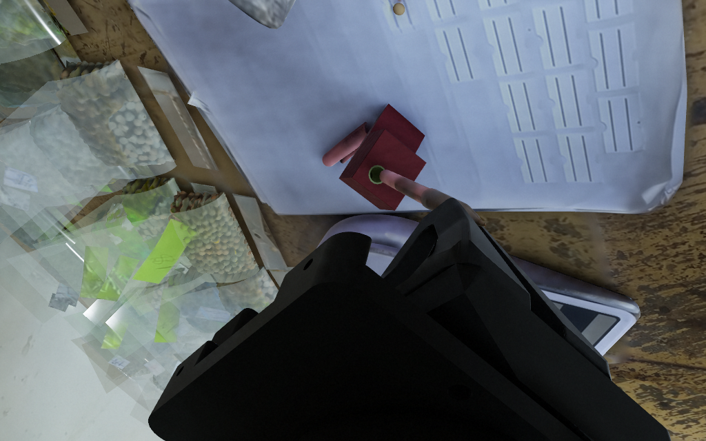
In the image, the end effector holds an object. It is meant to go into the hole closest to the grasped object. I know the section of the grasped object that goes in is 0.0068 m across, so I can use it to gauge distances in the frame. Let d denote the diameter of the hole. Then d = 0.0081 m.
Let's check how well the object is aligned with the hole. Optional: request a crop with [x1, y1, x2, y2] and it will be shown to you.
[340, 140, 440, 240]
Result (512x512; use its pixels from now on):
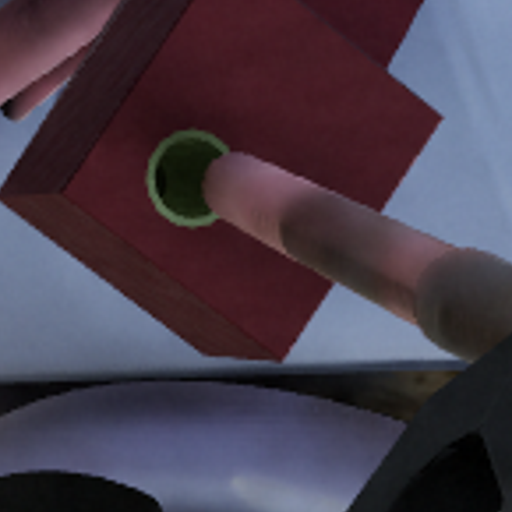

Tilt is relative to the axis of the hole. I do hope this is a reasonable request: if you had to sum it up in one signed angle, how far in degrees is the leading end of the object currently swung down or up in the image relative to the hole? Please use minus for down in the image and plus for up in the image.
+8°

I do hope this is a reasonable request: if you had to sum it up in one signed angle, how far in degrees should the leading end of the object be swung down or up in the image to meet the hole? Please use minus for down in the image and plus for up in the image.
-8°

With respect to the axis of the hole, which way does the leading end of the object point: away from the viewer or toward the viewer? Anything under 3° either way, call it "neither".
away

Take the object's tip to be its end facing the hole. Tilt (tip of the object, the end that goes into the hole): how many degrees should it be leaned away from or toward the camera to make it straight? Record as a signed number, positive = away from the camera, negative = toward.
-8°

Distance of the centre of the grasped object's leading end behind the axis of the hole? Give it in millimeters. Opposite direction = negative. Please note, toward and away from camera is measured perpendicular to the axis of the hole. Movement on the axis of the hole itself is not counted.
+3.1

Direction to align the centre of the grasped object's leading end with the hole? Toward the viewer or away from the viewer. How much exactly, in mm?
toward, 3.1 mm

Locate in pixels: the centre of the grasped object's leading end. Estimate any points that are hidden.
(232, 184)

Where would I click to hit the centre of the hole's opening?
(192, 178)

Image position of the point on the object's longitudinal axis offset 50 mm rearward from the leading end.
(378, 257)

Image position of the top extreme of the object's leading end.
(231, 150)

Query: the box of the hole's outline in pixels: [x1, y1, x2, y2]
[154, 137, 230, 219]

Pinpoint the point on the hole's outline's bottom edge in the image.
(195, 219)

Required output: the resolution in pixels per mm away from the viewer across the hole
9.3

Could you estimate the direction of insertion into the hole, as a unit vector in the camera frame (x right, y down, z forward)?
[-0.31, -0.05, 0.95]

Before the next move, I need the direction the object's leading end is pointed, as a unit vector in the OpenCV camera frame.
[-0.19, -0.20, 0.96]

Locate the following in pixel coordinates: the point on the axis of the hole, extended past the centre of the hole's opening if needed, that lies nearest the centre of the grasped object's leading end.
(203, 177)

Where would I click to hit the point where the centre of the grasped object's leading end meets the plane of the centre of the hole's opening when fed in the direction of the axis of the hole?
(221, 185)
